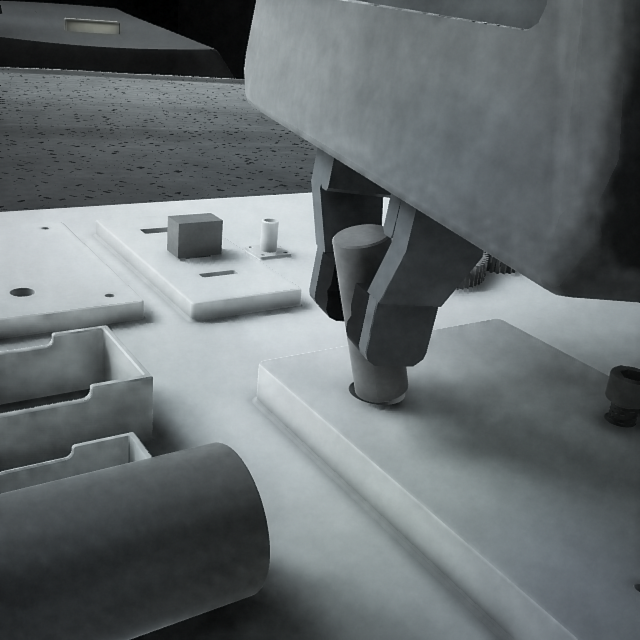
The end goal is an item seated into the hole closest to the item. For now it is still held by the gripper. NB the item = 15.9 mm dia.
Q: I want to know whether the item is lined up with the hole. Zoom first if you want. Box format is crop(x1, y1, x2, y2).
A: crop(230, 140, 550, 460)
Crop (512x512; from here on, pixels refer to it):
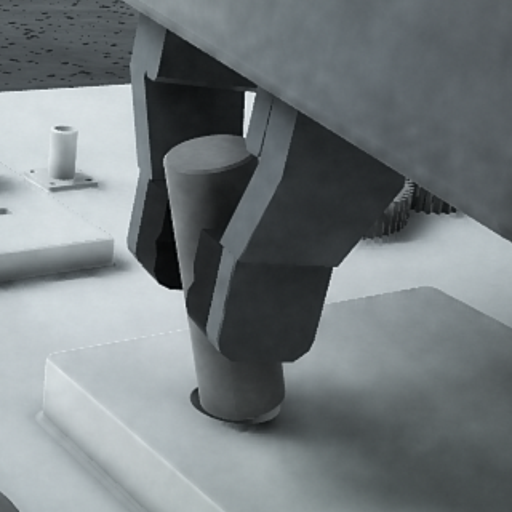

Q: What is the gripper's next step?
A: Tilt the item's rear end 12.9 degrees to the right and 6.9 degrees away from the viewer, pivoting on its leading end. Move the item 1 mm to the left and 3 mm away from the viewer. Then slide it straight in.
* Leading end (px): [242, 397]
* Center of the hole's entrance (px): [235, 401]
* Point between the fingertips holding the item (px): [208, 314]
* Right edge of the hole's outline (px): [279, 407]
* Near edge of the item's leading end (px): [240, 421]
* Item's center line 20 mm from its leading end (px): [230, 303]
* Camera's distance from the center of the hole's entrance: 25.0 cm
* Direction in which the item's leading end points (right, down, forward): [0.15, 0.88, 0.46]
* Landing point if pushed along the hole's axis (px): [241, 409]
